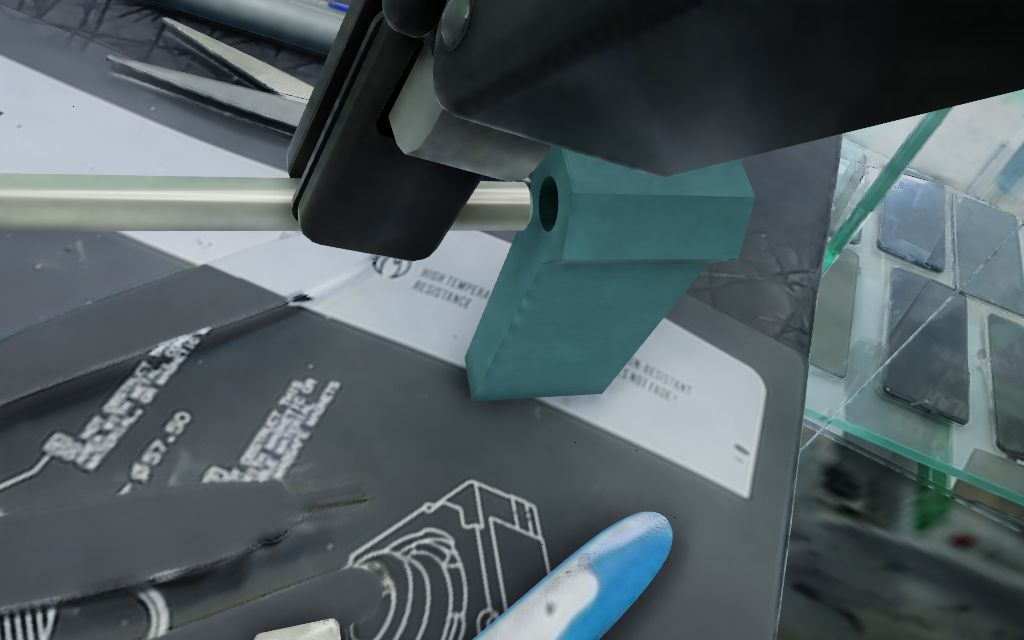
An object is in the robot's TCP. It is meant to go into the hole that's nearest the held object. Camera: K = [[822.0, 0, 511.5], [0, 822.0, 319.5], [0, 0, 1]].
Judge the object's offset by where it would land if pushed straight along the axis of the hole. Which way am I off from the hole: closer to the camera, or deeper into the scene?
Closer to the camera.
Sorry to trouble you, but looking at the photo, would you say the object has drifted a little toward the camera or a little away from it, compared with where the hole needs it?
toward
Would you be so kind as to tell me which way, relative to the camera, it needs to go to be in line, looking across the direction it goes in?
Away from the camera
